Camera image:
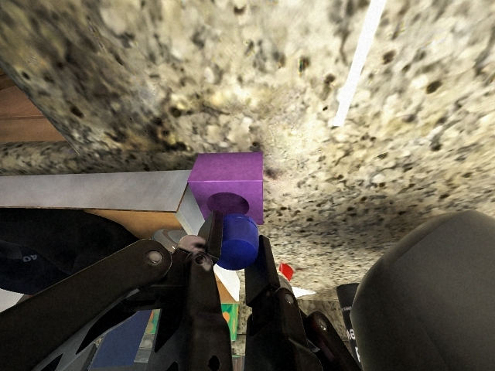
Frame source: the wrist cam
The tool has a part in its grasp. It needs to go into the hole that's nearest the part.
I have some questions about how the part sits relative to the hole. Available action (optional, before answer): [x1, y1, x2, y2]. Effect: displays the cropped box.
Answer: [180, 190, 290, 300]
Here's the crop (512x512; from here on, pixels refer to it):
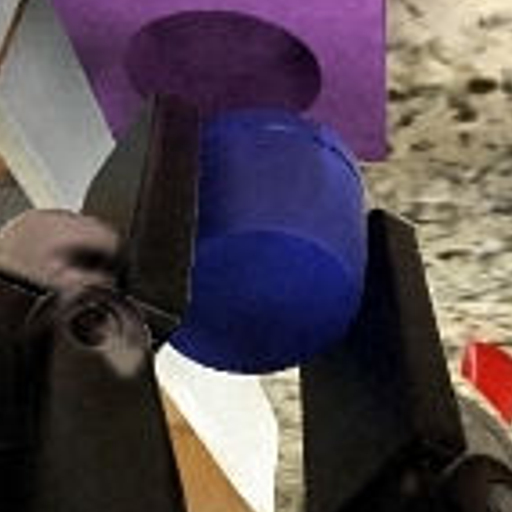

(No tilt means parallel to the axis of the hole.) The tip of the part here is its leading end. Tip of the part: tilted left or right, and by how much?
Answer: Left by 3°

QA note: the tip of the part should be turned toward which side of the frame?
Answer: Right

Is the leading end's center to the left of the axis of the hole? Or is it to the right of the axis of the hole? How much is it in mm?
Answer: Right, 7.8 mm

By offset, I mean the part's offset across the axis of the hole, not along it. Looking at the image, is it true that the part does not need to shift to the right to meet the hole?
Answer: Yes

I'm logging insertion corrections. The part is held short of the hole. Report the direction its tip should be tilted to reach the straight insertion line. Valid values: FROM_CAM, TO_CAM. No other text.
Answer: TO_CAM

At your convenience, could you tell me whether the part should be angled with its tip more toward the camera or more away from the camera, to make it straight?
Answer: Toward

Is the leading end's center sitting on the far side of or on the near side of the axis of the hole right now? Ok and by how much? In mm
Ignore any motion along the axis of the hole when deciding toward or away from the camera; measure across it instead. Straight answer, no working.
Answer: Far side, 0.9 mm

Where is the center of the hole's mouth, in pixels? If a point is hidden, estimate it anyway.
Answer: [222, 75]

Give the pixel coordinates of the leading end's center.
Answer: [256, 191]

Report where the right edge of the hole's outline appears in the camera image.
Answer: [321, 88]

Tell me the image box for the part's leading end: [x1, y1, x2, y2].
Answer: [149, 103, 362, 269]

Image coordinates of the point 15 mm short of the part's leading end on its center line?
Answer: [255, 267]

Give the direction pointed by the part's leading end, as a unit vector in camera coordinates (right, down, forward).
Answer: [-0.06, -0.43, 0.90]

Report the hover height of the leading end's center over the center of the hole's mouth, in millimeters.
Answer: 19.6 mm

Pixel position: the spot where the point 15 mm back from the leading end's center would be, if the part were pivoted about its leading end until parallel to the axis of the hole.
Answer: [244, 290]

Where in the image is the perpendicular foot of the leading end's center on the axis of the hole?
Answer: [204, 181]

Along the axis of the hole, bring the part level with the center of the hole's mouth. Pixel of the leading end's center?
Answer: [269, 85]
